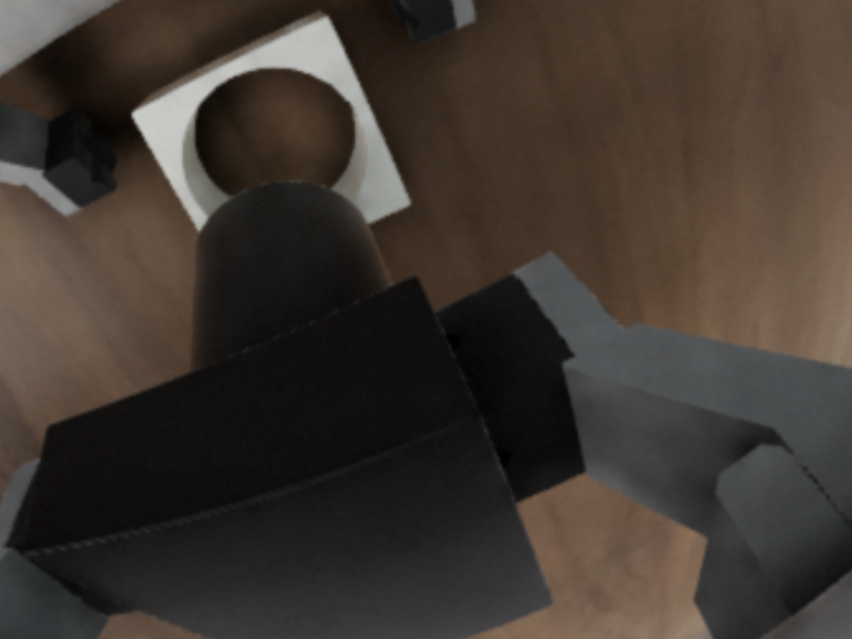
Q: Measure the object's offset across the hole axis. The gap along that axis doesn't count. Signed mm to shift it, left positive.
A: 2 mm
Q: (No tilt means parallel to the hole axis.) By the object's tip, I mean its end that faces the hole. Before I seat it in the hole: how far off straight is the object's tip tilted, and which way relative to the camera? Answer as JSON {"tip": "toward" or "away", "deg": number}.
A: {"tip": "toward", "deg": 8}
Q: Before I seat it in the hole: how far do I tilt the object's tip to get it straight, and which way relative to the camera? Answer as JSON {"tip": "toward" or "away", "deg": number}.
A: {"tip": "away", "deg": 8}
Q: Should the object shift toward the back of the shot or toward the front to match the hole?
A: Toward the front
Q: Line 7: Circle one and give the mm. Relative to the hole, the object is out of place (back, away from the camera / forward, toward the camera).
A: Back, away from the camera, 14 mm
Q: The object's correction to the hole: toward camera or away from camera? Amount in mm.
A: Toward camera, 14 mm.
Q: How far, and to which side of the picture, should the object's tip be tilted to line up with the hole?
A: 5° to the right
